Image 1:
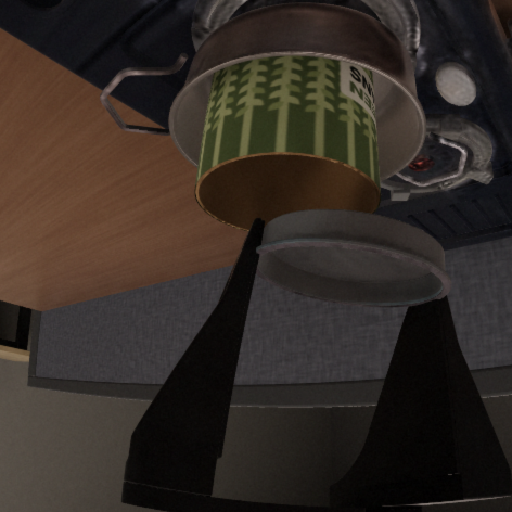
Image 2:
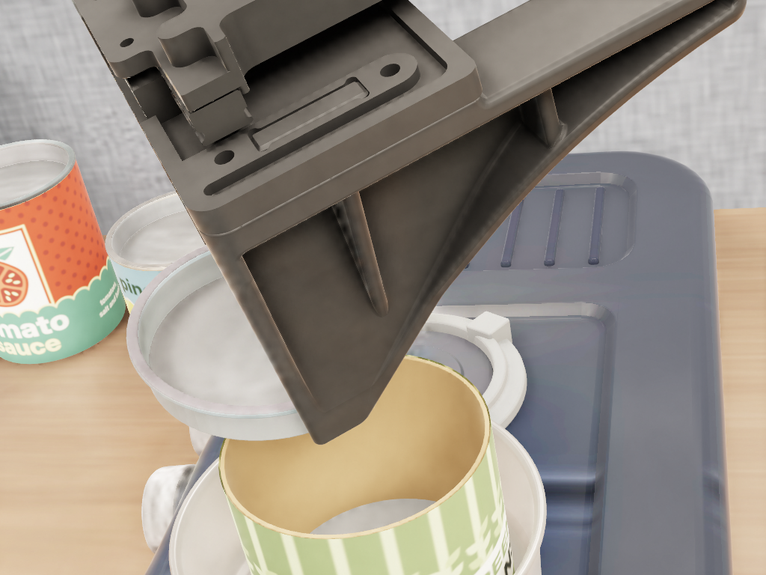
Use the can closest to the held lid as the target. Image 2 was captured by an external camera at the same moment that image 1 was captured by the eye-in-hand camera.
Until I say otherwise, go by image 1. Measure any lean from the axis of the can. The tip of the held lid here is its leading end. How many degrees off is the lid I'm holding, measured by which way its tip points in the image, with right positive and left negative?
9°
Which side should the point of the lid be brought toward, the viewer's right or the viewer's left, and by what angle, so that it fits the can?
The viewer's left, 9°
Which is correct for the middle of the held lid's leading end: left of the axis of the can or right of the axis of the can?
Right
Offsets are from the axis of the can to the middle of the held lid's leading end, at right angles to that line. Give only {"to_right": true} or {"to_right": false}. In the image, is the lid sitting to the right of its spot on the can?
{"to_right": true}
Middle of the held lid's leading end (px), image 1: (353, 249)
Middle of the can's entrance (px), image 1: (287, 201)
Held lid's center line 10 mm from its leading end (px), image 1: (349, 278)
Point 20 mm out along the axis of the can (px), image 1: (285, 258)
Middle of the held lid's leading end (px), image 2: (273, 348)
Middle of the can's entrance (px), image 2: (353, 437)
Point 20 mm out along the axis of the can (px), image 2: (337, 368)
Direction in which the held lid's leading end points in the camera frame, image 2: [0.06, 0.77, 0.64]
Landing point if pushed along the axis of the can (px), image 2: (288, 406)
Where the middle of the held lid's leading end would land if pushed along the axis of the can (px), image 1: (351, 200)
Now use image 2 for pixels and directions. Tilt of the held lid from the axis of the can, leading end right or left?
Left
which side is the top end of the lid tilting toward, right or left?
right
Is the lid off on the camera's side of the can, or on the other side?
the other side
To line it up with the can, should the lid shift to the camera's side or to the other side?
the camera's side
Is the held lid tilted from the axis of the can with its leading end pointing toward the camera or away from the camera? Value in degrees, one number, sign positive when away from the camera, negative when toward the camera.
7
